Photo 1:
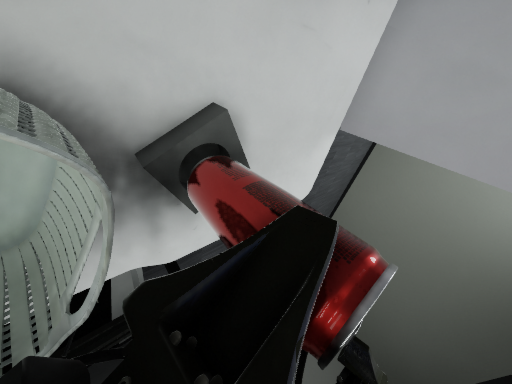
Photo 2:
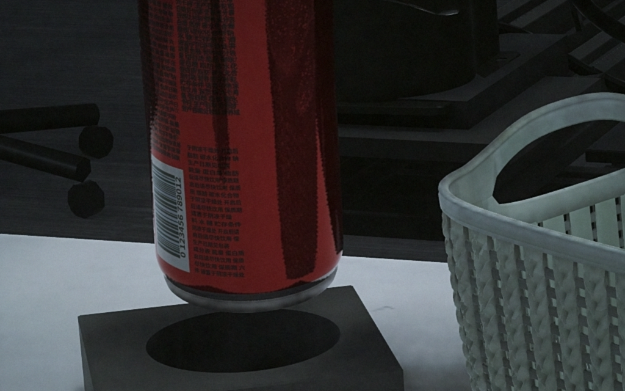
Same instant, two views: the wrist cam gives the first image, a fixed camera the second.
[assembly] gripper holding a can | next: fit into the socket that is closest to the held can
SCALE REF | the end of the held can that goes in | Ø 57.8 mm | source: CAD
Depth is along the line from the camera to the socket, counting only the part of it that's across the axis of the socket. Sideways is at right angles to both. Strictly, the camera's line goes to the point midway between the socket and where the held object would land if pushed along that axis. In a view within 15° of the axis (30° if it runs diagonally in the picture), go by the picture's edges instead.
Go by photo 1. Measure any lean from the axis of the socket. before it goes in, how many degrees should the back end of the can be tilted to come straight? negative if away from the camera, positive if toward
-8.1°
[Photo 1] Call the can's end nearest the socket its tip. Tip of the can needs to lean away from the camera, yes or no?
No
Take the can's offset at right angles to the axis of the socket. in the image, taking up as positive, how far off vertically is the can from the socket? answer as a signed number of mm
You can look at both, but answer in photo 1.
-3.3 mm
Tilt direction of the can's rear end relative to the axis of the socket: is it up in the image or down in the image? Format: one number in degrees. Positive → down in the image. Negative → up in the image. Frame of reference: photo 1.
-1.0
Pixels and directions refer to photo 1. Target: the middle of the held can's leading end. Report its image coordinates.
[213, 180]
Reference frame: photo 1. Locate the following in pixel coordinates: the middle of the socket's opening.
[207, 170]
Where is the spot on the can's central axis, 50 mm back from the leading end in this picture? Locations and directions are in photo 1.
[241, 205]
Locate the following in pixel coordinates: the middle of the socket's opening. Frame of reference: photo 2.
[243, 339]
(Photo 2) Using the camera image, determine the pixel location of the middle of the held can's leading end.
[251, 276]
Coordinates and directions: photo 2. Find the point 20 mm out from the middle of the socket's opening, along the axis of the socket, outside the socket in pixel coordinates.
[238, 278]
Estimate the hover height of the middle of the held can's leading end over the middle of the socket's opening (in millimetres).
20.9 mm
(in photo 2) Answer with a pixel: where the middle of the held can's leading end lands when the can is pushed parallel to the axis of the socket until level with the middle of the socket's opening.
[255, 340]
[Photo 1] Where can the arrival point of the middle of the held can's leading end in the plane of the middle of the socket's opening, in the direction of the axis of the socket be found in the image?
[203, 171]
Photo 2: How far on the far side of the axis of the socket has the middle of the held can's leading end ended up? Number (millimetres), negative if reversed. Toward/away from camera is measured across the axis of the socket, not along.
-1.7
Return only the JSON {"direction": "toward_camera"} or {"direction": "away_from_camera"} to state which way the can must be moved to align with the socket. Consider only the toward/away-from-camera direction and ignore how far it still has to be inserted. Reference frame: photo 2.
{"direction": "away_from_camera"}
